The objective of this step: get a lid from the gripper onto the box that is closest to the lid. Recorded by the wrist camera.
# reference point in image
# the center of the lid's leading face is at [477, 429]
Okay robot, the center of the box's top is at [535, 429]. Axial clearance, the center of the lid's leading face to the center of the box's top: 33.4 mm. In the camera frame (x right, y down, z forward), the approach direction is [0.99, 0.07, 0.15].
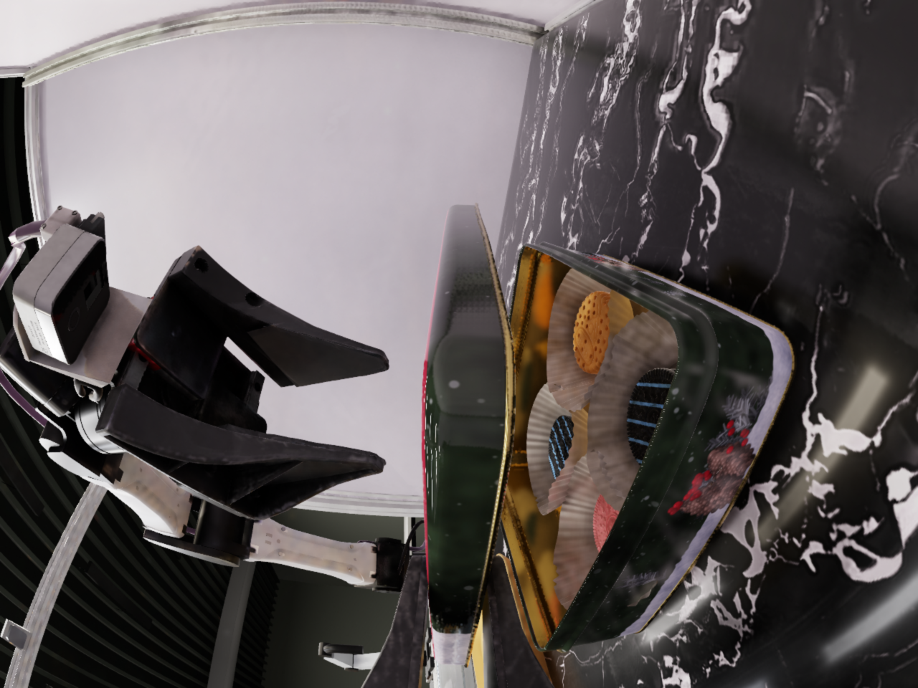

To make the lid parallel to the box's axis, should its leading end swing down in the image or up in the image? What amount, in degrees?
down, 1°
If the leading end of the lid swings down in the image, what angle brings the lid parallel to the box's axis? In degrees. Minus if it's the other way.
+1
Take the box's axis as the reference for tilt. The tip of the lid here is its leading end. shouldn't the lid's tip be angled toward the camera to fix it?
no
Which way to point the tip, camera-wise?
Away from the camera.
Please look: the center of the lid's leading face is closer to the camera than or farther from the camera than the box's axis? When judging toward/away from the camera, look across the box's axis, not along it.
closer
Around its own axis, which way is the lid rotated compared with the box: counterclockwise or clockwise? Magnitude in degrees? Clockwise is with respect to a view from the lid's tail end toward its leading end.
clockwise, 9°
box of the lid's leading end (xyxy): [467, 196, 528, 675]
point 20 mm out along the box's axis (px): [497, 429]
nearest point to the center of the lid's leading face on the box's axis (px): [470, 428]
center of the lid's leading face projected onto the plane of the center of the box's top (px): [546, 430]
